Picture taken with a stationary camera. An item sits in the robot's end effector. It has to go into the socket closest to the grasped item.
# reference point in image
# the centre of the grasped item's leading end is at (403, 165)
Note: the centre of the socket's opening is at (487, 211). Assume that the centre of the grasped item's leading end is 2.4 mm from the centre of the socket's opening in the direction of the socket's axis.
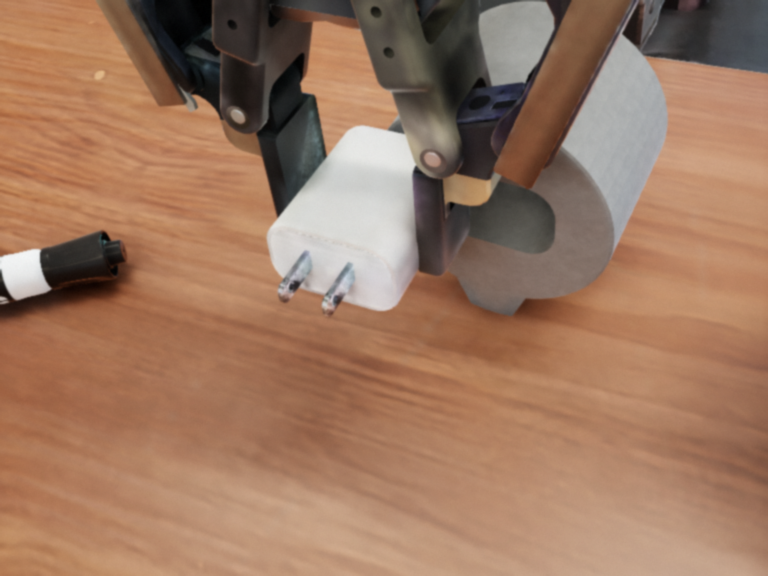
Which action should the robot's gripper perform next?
Swing the item's tail end 6 degrees to the far side, pivoting on its leading end. Shift the item 28.3 mm right. Then guide it straight in.

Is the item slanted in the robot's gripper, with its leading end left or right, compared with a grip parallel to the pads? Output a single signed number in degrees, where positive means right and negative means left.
0

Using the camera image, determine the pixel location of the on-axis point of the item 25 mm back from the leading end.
(367, 217)

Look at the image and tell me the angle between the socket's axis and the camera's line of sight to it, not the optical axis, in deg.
50

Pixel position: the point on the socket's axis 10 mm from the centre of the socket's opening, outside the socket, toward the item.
(474, 234)

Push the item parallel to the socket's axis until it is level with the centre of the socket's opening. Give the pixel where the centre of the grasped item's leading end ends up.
(407, 159)

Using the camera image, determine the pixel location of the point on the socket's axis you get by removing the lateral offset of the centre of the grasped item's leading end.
(484, 216)

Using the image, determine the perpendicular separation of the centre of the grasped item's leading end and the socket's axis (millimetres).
28.3
